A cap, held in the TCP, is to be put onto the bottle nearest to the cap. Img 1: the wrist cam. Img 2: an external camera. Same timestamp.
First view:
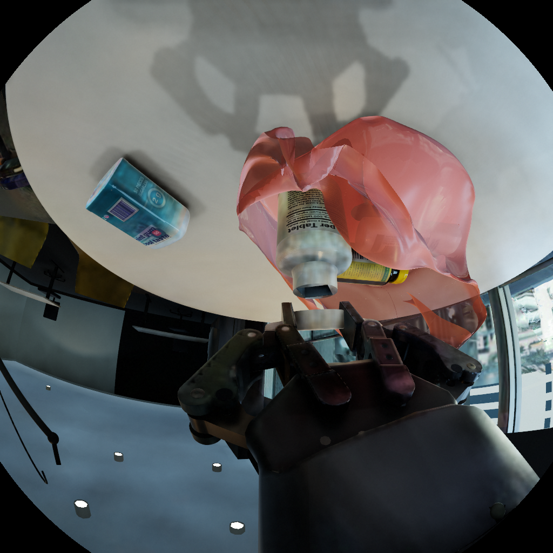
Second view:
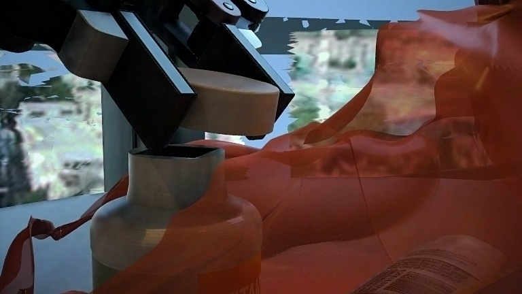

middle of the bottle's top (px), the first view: (315,291)
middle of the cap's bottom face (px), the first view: (316,312)
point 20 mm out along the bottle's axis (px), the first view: (316,320)
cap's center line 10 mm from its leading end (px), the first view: (317,325)
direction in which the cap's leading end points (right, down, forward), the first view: [-0.01, -0.97, 0.24]
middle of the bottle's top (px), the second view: (177,151)
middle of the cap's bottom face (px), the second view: (211,119)
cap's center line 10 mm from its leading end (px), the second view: (215,88)
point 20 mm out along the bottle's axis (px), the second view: (176,88)
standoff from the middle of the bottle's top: 1.10 cm
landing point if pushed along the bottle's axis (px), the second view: (211,154)
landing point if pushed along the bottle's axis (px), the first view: (316,297)
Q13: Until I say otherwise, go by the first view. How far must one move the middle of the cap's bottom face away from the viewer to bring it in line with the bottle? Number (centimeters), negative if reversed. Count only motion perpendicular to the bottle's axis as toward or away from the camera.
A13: -1.28
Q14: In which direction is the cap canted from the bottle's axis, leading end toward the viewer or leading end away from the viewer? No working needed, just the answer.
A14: toward
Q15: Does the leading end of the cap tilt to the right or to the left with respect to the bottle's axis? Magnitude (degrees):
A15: 0.7° left
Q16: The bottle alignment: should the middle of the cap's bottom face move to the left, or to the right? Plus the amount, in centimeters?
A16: 0.04 cm left
